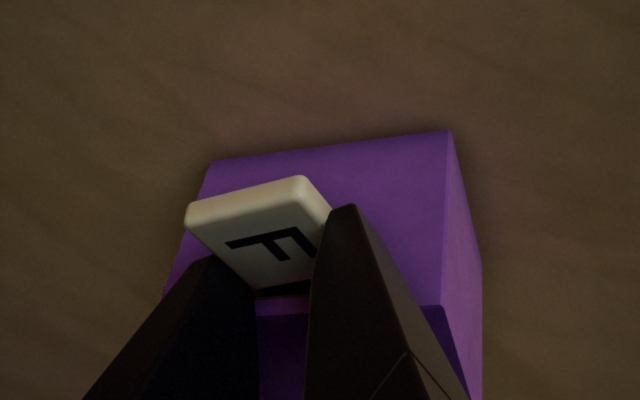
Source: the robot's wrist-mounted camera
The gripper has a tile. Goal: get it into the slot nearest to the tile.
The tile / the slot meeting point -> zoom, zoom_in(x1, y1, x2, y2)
zoom_in(180, 100, 420, 340)
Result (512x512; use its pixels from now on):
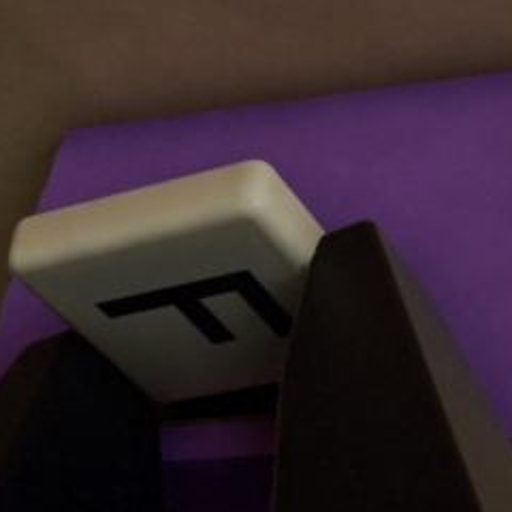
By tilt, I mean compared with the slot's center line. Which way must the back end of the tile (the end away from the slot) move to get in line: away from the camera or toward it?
Away from the camera
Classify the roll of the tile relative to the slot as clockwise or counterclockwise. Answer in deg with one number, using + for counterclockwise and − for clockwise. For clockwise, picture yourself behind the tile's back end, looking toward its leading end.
0
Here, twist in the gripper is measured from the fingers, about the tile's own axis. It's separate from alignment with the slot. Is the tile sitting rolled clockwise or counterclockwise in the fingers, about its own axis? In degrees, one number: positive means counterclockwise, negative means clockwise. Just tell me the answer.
-9
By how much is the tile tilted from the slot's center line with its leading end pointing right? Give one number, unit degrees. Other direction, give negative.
13
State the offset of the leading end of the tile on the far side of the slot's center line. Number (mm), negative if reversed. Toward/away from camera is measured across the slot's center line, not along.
0
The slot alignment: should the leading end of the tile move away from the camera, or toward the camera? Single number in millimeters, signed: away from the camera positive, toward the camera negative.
0
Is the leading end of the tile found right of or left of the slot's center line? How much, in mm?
0 mm
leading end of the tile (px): x=272, y=362
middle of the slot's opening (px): x=282, y=385
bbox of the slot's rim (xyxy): [147, 348, 420, 422]
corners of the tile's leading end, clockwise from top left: x=161, y=360, x=398, y=312, x=395, y=365, x=153, y=411
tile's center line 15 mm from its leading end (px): x=158, y=243
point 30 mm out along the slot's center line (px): x=130, y=57
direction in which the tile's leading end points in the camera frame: [0.46, 0.56, 0.69]
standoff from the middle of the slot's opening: 3 mm
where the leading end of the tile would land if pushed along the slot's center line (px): x=285, y=389
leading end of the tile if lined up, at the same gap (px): x=270, y=358
